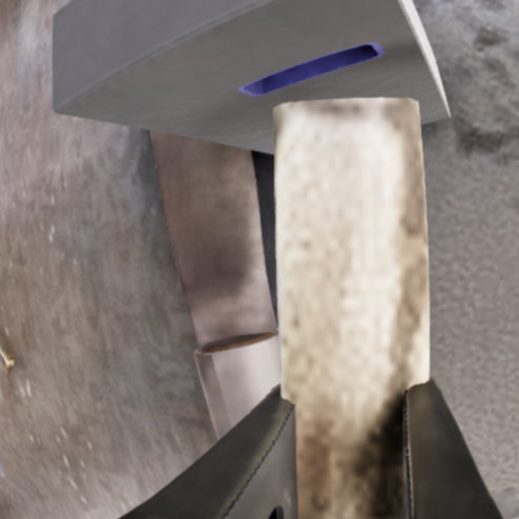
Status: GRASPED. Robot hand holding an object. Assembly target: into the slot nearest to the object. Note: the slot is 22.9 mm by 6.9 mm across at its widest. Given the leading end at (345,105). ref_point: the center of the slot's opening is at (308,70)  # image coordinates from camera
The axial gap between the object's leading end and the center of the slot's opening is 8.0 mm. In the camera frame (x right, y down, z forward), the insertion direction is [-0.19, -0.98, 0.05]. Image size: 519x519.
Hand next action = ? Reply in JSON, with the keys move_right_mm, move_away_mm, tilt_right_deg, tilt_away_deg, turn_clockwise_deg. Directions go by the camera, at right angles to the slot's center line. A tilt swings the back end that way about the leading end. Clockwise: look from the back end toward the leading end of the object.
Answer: {"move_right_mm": -4.6, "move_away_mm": 2.6, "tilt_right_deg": 9, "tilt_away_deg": 3, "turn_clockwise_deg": -18}

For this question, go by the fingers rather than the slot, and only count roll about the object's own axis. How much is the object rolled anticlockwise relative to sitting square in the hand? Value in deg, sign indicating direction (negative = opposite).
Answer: -7.4

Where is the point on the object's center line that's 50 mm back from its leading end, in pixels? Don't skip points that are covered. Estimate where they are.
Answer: (355,428)

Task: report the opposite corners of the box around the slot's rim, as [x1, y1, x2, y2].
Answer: [244, 45, 377, 94]

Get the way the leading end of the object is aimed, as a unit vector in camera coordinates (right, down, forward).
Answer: [-0.03, -1.00, 0.08]

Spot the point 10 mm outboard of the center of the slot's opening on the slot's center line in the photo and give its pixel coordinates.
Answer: (320,126)

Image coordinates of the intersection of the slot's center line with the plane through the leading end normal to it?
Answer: (318,115)

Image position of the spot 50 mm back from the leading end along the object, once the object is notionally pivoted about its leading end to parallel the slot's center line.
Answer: (405,416)

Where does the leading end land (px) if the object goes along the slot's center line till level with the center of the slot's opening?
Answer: (335,58)

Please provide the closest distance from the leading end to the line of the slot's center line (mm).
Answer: 5.3 mm
